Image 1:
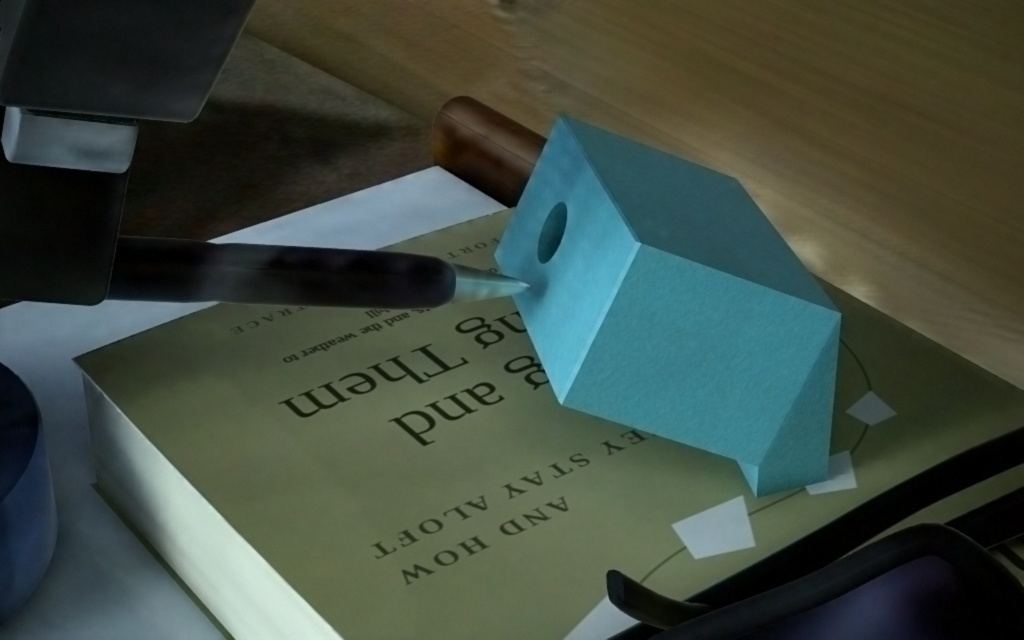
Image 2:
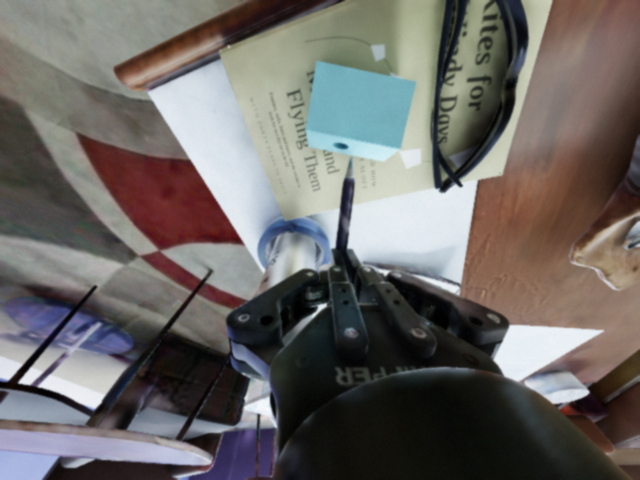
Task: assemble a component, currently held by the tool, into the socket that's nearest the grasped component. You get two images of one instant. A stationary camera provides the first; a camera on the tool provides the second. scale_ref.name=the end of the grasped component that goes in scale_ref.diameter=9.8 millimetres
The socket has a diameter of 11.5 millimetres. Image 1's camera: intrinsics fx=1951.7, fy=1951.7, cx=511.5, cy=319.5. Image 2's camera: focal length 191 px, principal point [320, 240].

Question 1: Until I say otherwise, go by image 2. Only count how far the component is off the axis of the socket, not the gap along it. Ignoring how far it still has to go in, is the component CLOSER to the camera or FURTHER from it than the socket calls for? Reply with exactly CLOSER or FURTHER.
FURTHER
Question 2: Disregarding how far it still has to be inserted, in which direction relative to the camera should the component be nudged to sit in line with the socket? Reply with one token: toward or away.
toward
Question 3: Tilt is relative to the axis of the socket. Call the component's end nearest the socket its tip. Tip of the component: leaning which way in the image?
Left
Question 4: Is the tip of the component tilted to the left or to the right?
The tip is tilted to the left.
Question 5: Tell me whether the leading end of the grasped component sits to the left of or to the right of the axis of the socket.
right
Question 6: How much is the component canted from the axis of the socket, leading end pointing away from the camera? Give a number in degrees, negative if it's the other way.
-14
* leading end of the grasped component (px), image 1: [531, 287]
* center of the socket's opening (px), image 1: [552, 232]
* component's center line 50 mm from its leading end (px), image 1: [246, 274]
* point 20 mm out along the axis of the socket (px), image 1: [449, 197]
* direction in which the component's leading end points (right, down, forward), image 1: [0.93, 0.04, 0.35]
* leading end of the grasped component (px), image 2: [351, 156]
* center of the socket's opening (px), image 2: [340, 146]
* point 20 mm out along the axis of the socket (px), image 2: [334, 175]
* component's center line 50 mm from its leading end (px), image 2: [344, 222]
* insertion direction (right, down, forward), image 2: [0.18, -0.97, -0.15]
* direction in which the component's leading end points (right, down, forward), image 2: [0.06, -0.93, -0.37]
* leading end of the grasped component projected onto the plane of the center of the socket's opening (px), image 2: [352, 152]
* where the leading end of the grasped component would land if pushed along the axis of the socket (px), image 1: [546, 292]
